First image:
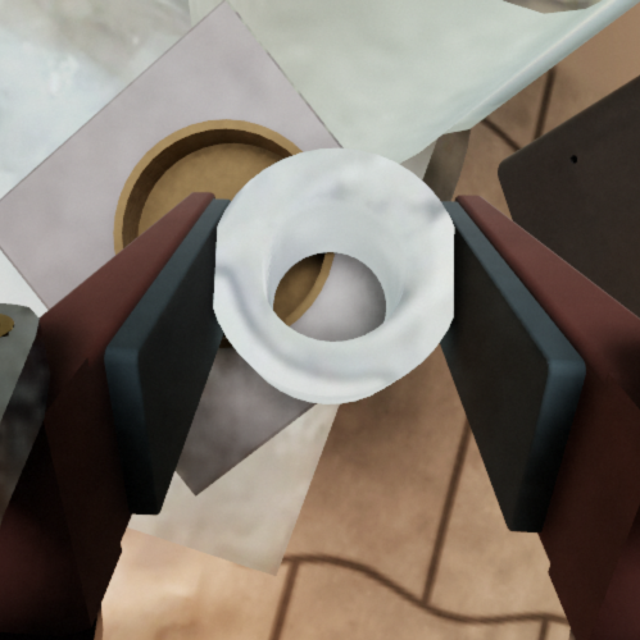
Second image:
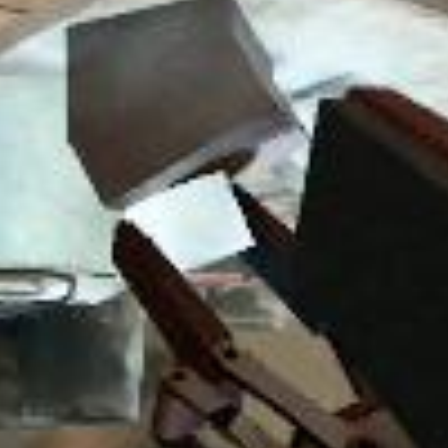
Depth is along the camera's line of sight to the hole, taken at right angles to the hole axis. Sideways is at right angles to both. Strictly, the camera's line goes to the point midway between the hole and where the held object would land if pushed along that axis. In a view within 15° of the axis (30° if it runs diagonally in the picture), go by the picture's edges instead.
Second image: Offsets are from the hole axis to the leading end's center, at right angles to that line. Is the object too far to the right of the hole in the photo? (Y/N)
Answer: N
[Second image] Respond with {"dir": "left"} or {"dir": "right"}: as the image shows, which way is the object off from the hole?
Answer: {"dir": "left"}
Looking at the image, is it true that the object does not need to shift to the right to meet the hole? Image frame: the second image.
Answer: No
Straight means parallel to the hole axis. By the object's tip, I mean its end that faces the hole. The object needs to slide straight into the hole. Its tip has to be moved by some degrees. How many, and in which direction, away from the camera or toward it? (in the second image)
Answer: 9 degrees, away from the camera.
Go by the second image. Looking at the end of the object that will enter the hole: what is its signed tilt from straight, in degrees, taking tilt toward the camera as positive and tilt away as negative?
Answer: 9°
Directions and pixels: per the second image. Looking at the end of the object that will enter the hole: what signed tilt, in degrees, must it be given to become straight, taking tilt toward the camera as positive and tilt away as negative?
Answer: -9°
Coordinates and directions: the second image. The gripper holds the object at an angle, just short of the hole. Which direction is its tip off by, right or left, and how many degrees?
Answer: Right, 7 degrees
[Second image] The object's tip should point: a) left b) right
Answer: a
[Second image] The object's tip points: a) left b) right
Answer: b
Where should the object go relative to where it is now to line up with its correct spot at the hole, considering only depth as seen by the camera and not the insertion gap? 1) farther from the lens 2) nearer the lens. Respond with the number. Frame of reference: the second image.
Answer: 1
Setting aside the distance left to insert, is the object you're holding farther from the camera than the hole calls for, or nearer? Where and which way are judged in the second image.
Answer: Nearer
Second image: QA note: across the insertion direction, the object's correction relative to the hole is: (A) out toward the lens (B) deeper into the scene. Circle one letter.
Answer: B
